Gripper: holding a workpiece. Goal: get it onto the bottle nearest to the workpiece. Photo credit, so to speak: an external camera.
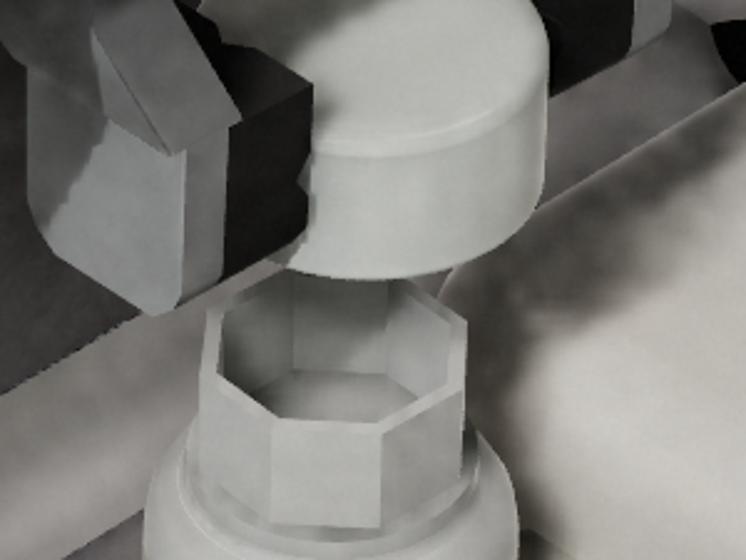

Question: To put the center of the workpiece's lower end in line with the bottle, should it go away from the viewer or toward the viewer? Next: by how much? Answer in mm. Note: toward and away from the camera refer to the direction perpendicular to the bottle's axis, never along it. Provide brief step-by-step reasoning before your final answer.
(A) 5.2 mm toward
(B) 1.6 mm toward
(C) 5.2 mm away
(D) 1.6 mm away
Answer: Leading end at (366,172), bottle at (334,348)
Gap along the axis ≈ 22.9 mm
Pushed straight on, it lands at (361,386)
Its miss has a component of 37.6 px toward the viewer
Scale that way ≈ 7.3 px/mm
Offset = 37.6 / 7.3 = 5.2 mm
Answer: C
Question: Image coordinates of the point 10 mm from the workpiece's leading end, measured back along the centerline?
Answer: (367,75)
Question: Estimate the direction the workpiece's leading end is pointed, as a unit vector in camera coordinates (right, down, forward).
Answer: [-0.05, 0.77, 0.63]
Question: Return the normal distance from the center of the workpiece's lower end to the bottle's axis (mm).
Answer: 5.7 mm
